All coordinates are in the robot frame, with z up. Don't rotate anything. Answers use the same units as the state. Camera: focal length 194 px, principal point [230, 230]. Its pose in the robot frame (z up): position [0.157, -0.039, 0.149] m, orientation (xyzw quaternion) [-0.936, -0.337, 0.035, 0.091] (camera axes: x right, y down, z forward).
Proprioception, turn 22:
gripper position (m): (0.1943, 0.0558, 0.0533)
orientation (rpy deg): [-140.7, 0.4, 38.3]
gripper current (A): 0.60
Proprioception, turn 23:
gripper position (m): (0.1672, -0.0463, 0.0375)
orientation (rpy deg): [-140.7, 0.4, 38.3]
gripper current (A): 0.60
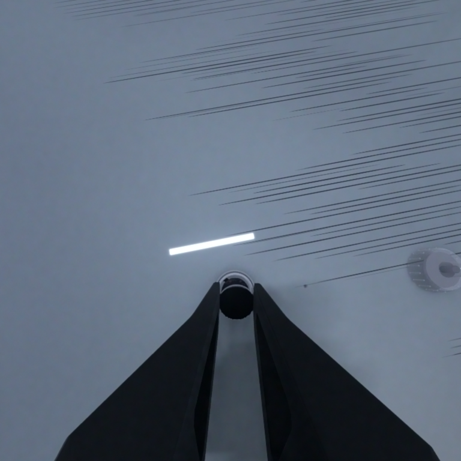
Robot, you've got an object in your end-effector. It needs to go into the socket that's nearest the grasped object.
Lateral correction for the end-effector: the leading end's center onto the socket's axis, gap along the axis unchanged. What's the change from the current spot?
(-0.0015, 0.0013, 0.0000)
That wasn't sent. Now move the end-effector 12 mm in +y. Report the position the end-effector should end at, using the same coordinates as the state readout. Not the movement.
(0.1672, -0.0343, 0.0375)
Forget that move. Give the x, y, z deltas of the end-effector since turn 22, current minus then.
(-0.0271, -0.1021, -0.0158)
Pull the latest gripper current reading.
0.60 A
